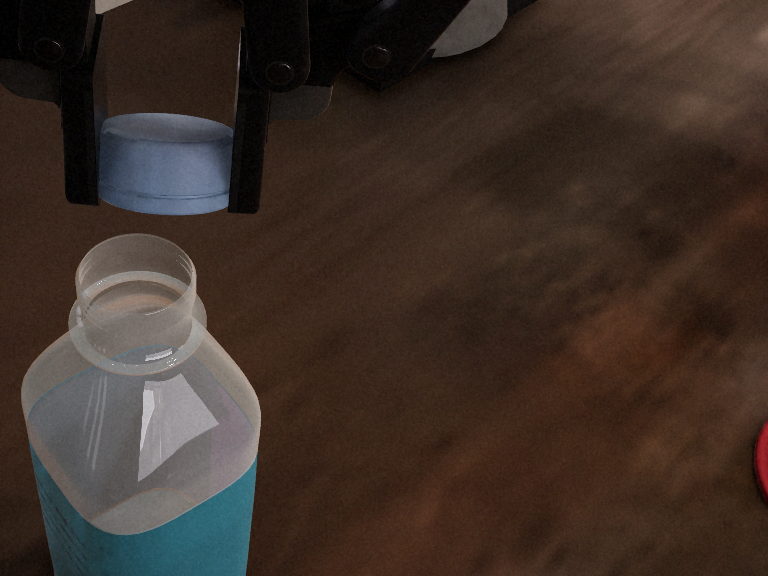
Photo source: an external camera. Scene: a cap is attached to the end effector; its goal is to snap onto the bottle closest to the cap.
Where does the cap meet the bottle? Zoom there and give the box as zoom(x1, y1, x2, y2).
zoom(30, 100, 310, 380)
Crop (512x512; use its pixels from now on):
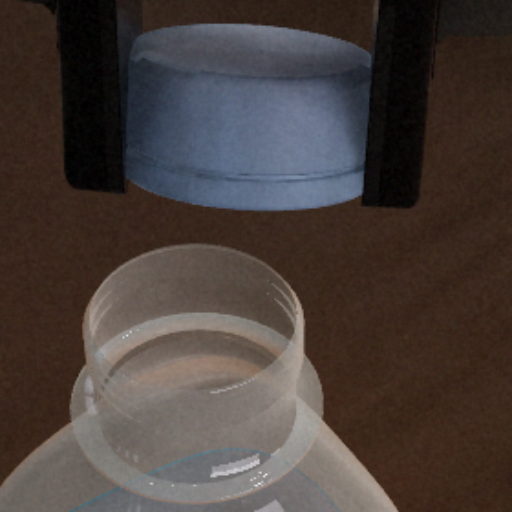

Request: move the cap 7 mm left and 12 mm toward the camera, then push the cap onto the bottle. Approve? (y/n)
No. Swing the cap's back end 3° left and 25° toward the camera, pivoting on its bottom. Then make that move, and slide it straight on.
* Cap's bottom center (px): (249, 173)
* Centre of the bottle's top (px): (194, 317)
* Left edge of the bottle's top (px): (82, 320)
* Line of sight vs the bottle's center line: 44°
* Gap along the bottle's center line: 14 mm
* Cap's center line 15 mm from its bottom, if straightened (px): (247, 79)
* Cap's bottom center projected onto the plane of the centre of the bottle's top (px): (250, 252)
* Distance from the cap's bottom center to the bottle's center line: 14 mm
